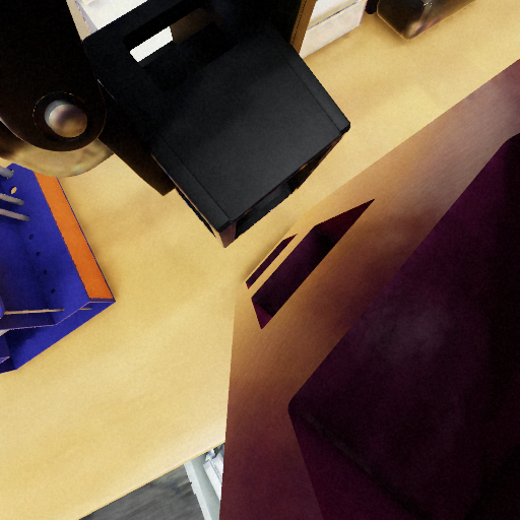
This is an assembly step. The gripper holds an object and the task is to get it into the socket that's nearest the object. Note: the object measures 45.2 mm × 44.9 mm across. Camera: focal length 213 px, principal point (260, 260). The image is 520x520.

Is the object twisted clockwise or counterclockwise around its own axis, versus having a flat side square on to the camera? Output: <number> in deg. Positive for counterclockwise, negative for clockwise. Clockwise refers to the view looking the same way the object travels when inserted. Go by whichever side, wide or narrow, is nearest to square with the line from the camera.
19
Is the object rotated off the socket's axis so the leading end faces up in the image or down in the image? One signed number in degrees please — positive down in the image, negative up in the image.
8
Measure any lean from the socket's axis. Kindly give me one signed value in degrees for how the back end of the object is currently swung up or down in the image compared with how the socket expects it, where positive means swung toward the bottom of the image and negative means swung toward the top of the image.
-8°
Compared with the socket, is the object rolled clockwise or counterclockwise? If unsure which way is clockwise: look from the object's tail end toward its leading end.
counterclockwise
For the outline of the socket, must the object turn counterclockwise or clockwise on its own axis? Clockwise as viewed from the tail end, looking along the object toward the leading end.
clockwise
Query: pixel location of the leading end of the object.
(272, 203)
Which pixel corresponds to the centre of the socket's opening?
(296, 261)
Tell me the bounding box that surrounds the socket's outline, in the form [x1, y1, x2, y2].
[250, 197, 376, 330]
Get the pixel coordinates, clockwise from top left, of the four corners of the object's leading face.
(218, 234), (354, 124), (299, 188), (224, 249)
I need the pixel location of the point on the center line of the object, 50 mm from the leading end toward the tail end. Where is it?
(177, 86)
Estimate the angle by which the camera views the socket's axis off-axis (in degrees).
78 deg
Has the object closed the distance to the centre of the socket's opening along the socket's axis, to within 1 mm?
no
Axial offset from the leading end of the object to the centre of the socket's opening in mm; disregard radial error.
20.5 mm
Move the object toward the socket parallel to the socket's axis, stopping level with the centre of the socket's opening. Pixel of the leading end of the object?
(314, 243)
